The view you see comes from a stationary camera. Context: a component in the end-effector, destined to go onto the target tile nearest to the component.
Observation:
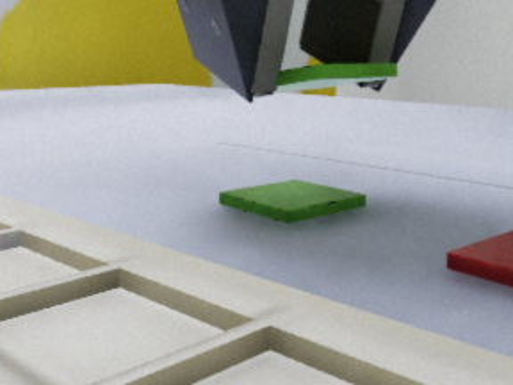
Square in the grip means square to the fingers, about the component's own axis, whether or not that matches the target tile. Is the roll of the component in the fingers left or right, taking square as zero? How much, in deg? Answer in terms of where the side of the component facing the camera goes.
10° right

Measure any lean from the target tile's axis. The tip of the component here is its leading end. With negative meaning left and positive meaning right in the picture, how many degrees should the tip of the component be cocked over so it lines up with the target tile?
-6°

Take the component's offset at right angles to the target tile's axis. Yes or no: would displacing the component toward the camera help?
No

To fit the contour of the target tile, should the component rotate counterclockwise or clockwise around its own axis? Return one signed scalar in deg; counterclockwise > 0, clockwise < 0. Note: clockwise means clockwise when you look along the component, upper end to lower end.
-3

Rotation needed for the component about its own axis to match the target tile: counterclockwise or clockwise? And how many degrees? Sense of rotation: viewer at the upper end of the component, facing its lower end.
3° clockwise

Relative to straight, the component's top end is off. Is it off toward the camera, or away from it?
away

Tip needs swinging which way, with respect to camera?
Away from the camera.
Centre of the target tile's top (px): (292,193)
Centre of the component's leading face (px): (316,84)
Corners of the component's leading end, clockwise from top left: (234,93), (318,79), (399,76), (314,89)
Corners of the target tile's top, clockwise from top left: (216,192), (295,178), (368,194), (287,211)
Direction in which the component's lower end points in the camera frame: [0.10, 1.00, -0.02]
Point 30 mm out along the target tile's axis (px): (292,68)
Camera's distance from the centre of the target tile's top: 16.9 cm
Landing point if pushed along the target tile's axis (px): (316,205)
